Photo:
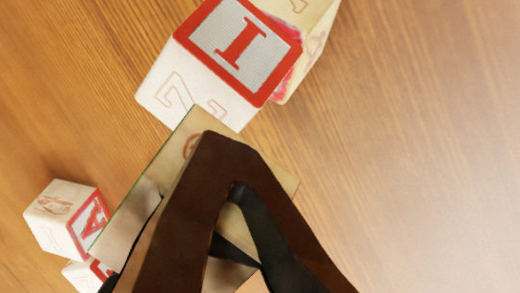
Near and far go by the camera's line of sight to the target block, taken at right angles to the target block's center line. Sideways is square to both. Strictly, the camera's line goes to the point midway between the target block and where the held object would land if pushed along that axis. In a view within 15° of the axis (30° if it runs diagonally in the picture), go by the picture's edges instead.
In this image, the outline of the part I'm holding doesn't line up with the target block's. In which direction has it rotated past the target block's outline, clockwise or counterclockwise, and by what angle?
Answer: Counterclockwise, 2°.

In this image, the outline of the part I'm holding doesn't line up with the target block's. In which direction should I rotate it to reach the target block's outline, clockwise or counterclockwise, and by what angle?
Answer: Clockwise, 2°.

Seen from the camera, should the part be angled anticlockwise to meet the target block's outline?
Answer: No

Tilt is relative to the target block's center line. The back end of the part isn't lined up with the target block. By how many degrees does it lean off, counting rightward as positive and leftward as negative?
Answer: +3°

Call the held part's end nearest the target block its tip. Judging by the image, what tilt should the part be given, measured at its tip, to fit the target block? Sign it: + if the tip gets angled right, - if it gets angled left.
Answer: 3°

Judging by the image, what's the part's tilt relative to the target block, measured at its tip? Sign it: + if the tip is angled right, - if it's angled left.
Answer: -3°

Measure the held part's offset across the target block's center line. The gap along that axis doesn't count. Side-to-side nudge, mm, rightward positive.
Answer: -17 mm

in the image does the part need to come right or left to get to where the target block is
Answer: left

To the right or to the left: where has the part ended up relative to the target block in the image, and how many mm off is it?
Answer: To the right, 17 mm

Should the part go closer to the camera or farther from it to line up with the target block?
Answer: Farther

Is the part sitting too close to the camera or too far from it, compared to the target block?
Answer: Too close

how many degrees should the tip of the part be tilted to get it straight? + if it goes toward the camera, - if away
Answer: +14°
